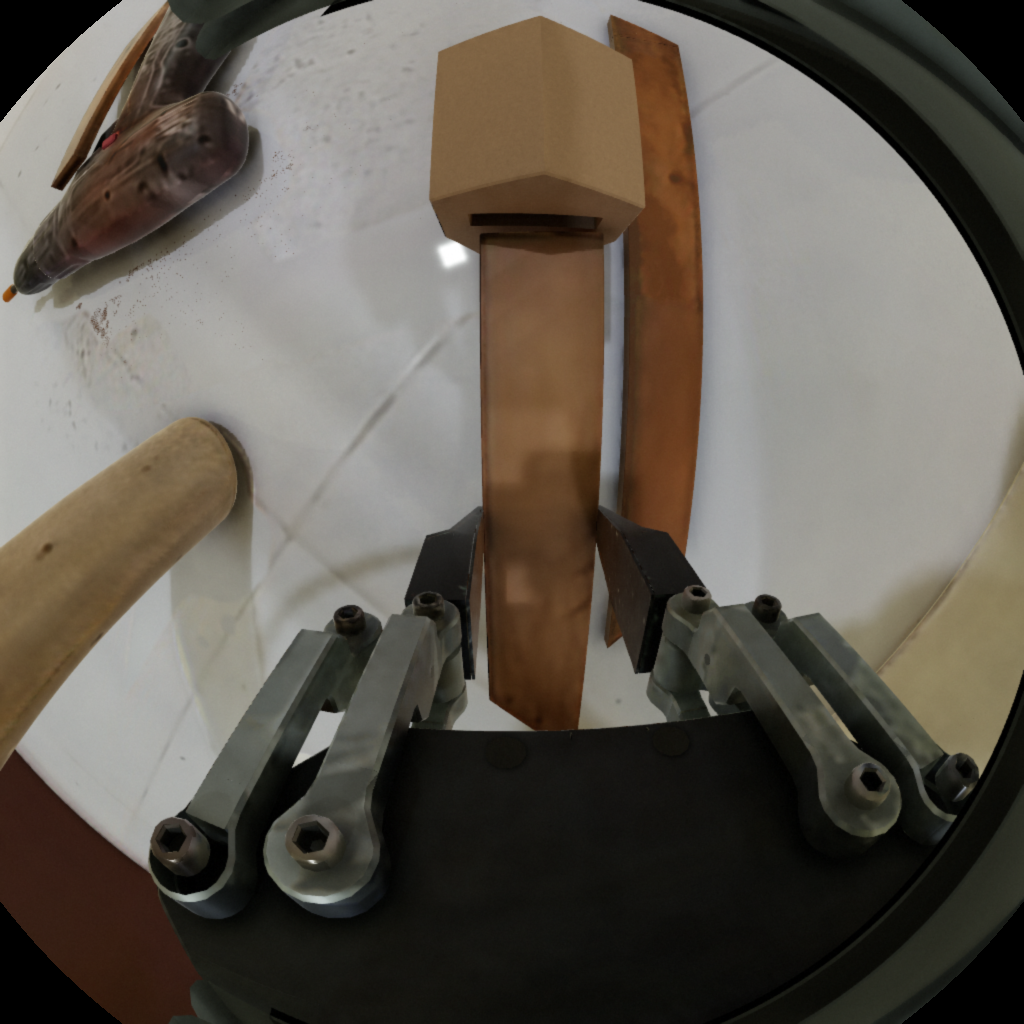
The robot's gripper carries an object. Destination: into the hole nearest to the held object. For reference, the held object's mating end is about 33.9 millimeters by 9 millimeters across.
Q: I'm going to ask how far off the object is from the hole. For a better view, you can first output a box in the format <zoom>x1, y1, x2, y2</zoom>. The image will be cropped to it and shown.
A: <zoom>290, 110, 830, 650</zoom>
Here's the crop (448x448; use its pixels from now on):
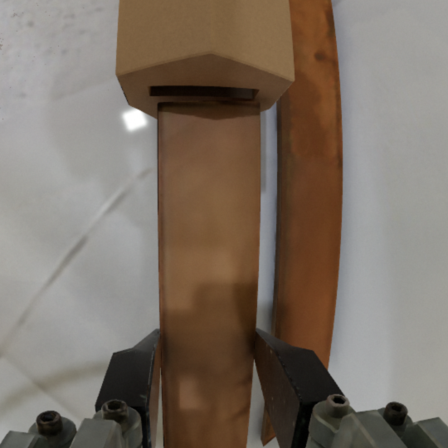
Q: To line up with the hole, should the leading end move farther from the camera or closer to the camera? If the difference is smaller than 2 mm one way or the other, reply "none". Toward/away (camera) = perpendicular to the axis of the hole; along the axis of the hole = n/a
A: Closer
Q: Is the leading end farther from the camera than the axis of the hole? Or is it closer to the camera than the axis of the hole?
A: Farther
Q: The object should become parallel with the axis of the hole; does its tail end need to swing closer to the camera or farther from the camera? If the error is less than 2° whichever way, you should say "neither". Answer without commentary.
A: neither
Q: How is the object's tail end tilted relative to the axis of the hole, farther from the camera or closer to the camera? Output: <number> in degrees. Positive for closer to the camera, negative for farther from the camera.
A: -1.3
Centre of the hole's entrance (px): (203, 91)
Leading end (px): (208, 102)
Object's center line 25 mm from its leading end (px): (209, 172)
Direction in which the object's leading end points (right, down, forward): [-0.01, -0.95, -0.32]
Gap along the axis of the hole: 1.9 mm
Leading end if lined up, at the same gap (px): (203, 96)
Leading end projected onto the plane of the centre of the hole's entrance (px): (208, 97)
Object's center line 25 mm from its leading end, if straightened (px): (208, 171)
